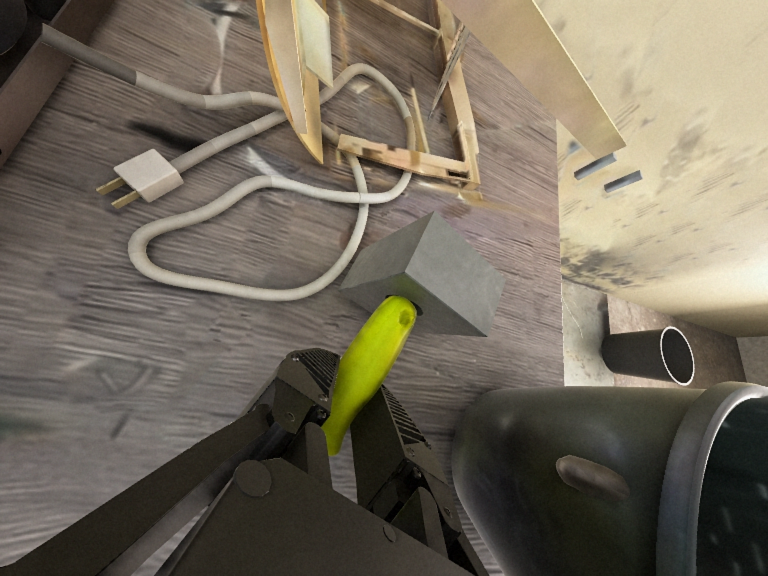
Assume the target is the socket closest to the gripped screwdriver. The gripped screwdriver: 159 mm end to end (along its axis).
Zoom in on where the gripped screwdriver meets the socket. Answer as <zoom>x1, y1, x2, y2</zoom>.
<zoom>240, 270, 480, 510</zoom>
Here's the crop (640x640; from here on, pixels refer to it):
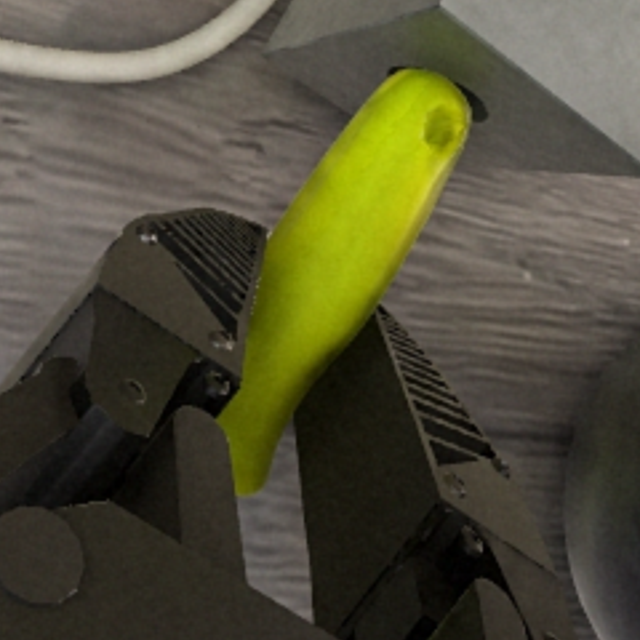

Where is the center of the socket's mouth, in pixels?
(437, 94)

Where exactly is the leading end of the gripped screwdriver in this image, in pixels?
(442, 82)

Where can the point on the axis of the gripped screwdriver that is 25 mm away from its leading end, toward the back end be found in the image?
(383, 174)

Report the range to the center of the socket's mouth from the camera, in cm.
16.9 cm

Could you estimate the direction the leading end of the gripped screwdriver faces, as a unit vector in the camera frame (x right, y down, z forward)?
[0.54, -0.79, 0.31]

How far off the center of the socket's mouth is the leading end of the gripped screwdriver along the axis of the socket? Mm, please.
0.7 mm

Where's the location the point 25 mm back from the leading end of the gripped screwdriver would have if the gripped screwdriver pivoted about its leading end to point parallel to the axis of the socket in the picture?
(396, 181)

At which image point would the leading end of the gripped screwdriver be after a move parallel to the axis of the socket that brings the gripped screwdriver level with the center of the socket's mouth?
(443, 79)

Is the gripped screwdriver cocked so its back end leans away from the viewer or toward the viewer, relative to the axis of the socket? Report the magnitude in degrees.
2 degrees away

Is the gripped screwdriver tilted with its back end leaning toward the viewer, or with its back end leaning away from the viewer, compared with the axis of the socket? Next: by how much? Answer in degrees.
2 degrees away

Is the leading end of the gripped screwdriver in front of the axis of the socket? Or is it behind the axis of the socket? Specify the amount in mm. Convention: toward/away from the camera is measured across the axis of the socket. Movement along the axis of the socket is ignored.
11.3 mm in front
